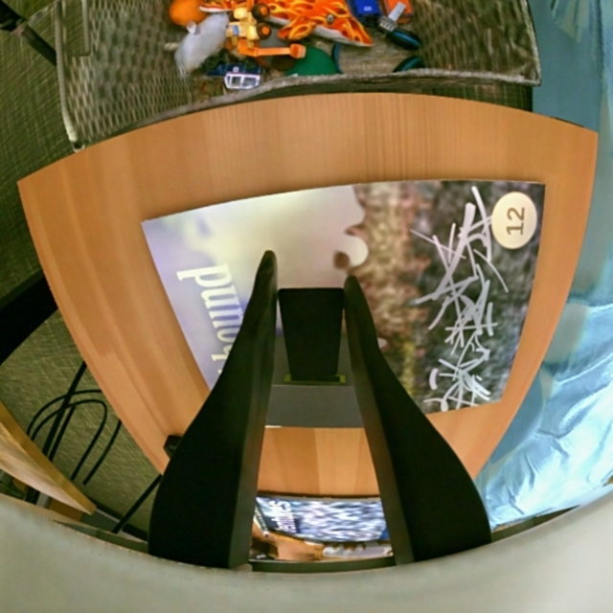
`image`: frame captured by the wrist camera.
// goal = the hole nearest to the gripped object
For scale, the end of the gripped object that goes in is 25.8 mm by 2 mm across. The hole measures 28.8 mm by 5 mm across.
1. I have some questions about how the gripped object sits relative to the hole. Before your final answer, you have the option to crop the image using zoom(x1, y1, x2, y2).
zoom(130, 200, 380, 450)
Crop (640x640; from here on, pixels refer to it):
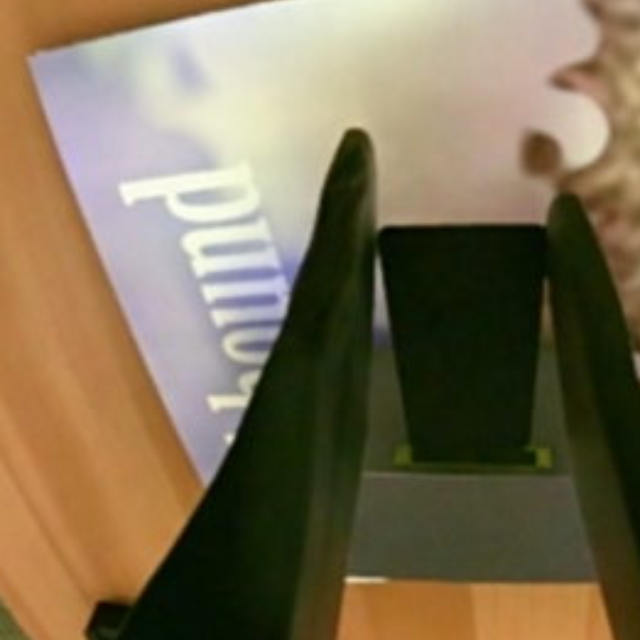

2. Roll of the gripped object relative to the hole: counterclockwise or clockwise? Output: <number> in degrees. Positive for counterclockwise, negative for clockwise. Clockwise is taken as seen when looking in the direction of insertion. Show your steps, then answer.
Across its leading end, its midline runs from (411, 445) to (529, 444)
Matched to the hole, that would run from (411, 443) to (529, 445)
So it's rolled about 2° counterclockwise
=> 2

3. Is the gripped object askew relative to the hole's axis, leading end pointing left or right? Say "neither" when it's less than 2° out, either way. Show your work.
Leading end at (470, 445)
50 mm back along its center line: (464, 300)
If it were straight, that would be at (468, 241)
The difference has a component of 3.7 px left
At about 5.82 px/mm, that's 3.7 / 5.82 = 0.6 mm
Its tail end leans asin(0.6 / 50) = 1° that way, so its leading end points right
=> neither

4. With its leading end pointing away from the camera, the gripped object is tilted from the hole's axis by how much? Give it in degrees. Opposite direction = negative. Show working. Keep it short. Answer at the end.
If it were straight, the gripped object would be seen about 46° from end-on
It's seen about 28° from end-on
Its tail end leans 46 - 28 = 18° toward the camera, so its leading end points away from the camera
=> 18

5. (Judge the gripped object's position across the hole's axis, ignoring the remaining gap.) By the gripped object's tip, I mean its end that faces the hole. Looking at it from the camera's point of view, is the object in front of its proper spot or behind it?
front

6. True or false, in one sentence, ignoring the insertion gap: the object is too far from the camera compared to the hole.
False, it is not too far from the camera.
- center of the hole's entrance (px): (472, 456)
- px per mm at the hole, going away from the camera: 3.1
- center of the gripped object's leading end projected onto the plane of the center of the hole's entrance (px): (470, 468)
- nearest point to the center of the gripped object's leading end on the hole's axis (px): (472, 433)
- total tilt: 18°
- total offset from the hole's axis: 3.9 mm
